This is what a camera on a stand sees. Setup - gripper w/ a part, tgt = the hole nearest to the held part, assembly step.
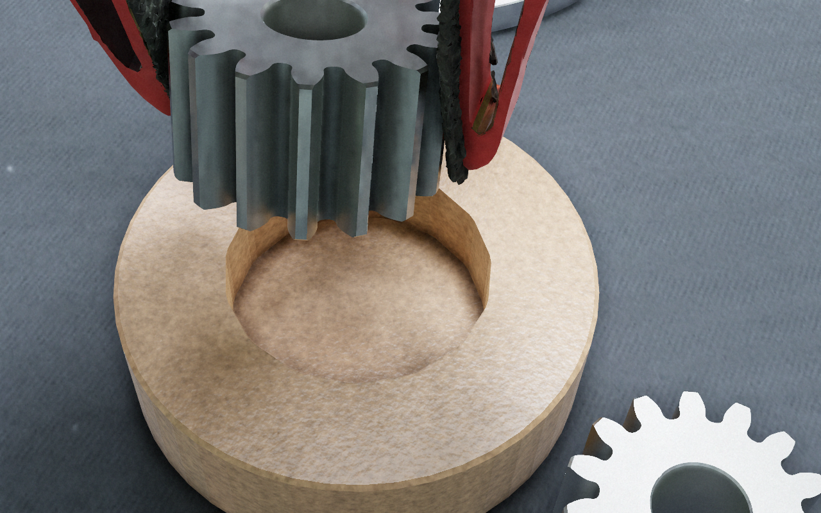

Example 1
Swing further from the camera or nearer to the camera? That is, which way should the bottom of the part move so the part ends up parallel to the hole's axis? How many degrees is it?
further, 15.8°
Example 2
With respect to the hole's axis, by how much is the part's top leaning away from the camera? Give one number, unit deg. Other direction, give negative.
15.8
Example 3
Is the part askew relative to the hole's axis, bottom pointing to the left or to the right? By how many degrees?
left, 3.7°
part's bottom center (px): (309, 162)
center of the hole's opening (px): (358, 267)
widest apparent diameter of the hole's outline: 265 px
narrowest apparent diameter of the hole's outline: 214 px
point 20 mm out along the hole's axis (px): (358, 195)
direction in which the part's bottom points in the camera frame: [-0.08, 0.79, 0.60]
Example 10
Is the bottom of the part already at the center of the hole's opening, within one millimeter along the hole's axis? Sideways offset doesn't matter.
no
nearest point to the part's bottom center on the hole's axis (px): (358, 164)
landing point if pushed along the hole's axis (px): (314, 264)
